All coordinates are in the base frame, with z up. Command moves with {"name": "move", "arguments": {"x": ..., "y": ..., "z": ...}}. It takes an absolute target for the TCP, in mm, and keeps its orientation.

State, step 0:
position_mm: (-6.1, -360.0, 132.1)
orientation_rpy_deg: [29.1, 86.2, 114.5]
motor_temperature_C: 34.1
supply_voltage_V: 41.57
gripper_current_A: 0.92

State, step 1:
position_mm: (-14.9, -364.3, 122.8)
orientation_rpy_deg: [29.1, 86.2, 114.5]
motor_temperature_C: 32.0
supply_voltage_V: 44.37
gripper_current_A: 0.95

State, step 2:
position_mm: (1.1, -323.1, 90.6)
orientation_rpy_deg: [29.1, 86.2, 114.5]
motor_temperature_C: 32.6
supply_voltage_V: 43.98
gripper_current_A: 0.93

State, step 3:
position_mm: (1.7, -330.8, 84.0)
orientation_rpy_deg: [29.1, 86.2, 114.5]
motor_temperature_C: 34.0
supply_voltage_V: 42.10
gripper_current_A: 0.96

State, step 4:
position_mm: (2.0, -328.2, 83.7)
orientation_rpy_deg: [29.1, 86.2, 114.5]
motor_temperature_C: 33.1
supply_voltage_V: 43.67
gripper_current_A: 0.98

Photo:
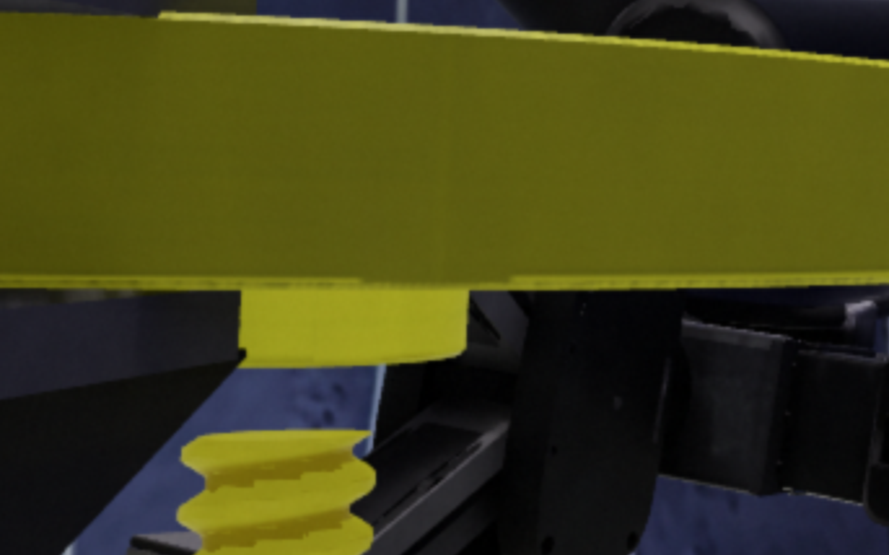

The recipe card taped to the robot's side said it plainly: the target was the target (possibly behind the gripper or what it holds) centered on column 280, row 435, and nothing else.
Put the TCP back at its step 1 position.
{"name": "move", "arguments": {"x": -14.9, "y": -364.3, "z": 122.8}}
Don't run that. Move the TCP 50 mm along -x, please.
{"name": "move", "arguments": {"x": -48.0, "y": -328.2, "z": 83.7}}
